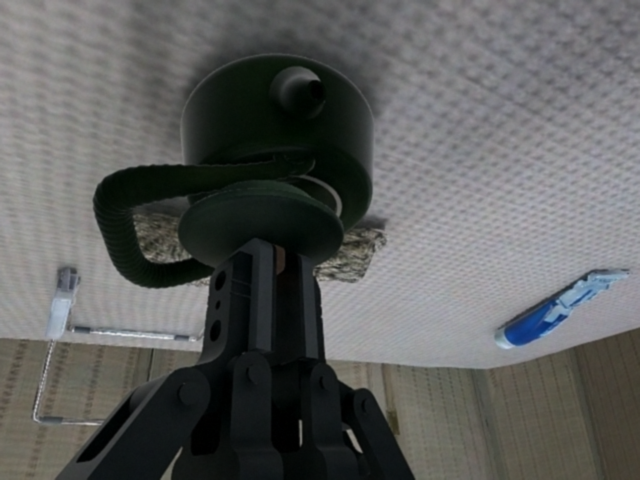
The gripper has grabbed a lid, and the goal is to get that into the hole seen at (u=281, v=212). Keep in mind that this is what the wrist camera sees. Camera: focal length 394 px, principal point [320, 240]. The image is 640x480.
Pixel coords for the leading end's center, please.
[263, 212]
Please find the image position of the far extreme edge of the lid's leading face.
[265, 239]
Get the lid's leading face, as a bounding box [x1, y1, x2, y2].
[208, 179, 317, 239]
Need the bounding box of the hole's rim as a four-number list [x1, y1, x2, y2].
[225, 176, 337, 240]
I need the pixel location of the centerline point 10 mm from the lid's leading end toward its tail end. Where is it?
[263, 235]
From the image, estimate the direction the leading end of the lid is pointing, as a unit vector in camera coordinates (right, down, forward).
[-0.05, -0.87, 0.48]
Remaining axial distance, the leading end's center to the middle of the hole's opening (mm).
17.7 mm
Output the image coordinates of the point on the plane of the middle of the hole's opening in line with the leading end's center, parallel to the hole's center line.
[263, 177]
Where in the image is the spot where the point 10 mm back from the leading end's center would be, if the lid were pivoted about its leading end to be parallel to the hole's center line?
[263, 234]
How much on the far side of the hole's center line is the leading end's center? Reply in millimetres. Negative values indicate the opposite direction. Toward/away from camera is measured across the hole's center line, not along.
-25.2
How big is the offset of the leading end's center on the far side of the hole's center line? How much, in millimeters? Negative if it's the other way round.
-25.2
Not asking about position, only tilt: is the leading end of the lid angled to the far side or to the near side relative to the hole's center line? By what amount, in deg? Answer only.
1° to the near side
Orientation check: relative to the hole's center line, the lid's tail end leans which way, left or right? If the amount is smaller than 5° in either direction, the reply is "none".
none
